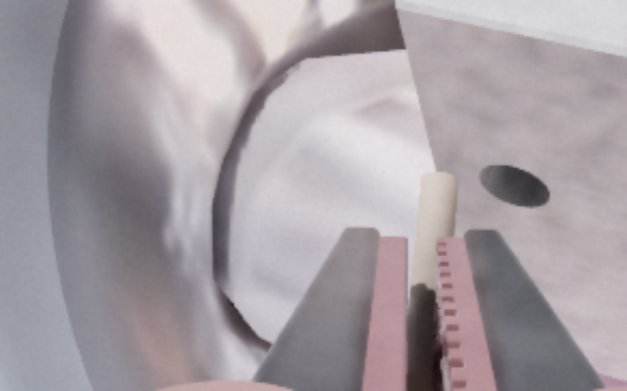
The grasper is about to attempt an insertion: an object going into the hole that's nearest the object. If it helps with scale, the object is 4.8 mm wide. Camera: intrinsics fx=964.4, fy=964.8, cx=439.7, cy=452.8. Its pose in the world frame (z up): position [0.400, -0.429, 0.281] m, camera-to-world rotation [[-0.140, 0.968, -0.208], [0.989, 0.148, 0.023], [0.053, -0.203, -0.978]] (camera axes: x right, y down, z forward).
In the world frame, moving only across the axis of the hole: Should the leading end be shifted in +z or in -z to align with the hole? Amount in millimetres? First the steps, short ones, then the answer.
Move right ≈ 9.3 mm, along [0.19, 0.98, -0.08]
Move away from the camera ≈ 8.5 mm, along [-0.02, -0.08, -1.00]
z: 9.3 × -0.08 + 8.5 × -1.0 = -9.2 mm
=> -z, 9.2 mm

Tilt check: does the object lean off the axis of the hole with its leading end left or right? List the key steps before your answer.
Leading end at (440, 181)
20 mm back along its center line: (425, 333)
If it were straight, that would be at (385, 323)
The difference has a component of 40.6 px right
At about 8.28 px/mm, that's 40.6 / 8.28 = 4.9 mm
Its back end leans asin(4.9 / 20) = 14° that way, so its leading end points left
=> left

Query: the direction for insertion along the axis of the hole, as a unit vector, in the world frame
[-0.98, 0.20, 0.00]

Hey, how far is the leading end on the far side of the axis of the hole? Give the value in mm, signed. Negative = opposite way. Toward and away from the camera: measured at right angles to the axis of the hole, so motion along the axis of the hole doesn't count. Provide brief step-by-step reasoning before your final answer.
Leading end at (440, 181), hole at (514, 186)
Gap along the axis ≈ 7.5 mm
Pushed straight in, it lands at (459, 130)
Its miss has a component of 32.4 px toward the camera
Scale that way ≈ 3.84 px/mm
Offset = 32.4 / 3.84 = 8.4 mm
=> -8.4

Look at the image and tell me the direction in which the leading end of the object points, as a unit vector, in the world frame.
[-1.00, -0.05, 0.01]

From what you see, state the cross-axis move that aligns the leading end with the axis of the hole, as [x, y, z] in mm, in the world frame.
[1.7, 8.4, -9.2]

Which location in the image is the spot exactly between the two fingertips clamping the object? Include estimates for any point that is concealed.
(420, 324)

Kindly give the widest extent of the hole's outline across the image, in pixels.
74 px

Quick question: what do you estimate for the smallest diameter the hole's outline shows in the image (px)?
36 px

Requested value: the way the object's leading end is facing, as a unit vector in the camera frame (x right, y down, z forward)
[0.09, -0.98, 0.20]
